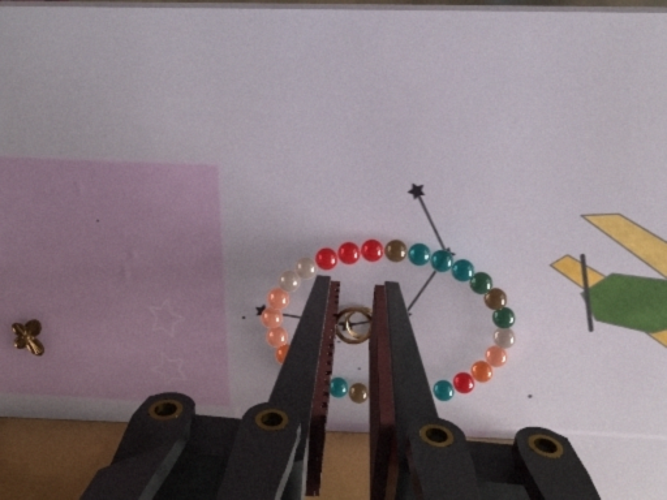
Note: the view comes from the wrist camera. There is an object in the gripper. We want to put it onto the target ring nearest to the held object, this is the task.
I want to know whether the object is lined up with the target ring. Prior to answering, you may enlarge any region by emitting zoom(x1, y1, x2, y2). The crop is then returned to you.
zoom(290, 230, 430, 370)
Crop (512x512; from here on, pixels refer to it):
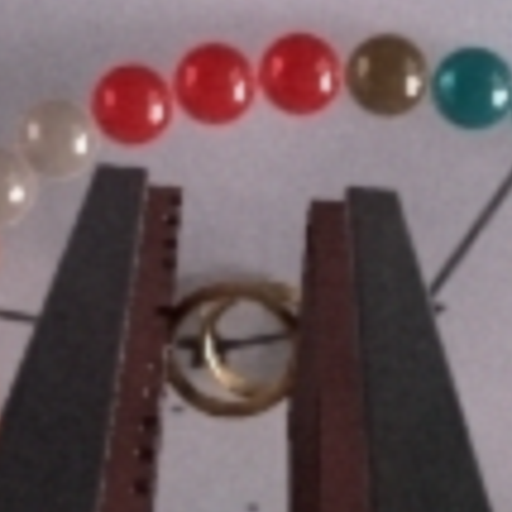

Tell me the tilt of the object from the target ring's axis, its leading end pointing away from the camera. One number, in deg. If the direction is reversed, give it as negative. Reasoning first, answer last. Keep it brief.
Leading end at (228, 345)
10 mm back along its center line: (226, 397)
If it were straight, that would be at (224, 403)
The difference has a component of 6.0 px toward the camera
At about 10.58 px/mm, that's 6.0 / 10.58 = 0.6 mm
Its back end leans asin(0.6 / 10) = 3° that way, so its leading end points away from the camera
Answer: 3

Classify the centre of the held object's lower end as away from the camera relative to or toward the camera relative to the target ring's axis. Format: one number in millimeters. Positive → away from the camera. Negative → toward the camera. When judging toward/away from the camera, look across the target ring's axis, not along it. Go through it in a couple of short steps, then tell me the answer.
Leading end at (228, 345), target ring at (266, 350)
Gap along the axis ≈ 17.4 mm
Pushed straight on, it lands at (234, 257)
Its miss has a component of 90.6 px toward the camera
Scale that way ≈ 9.3 px/mm
Offset = 90.6 / 9.3 = 9.7 mm
Answer: -9.7
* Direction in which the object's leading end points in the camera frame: [0.05, -0.30, 0.95]
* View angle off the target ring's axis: 29°
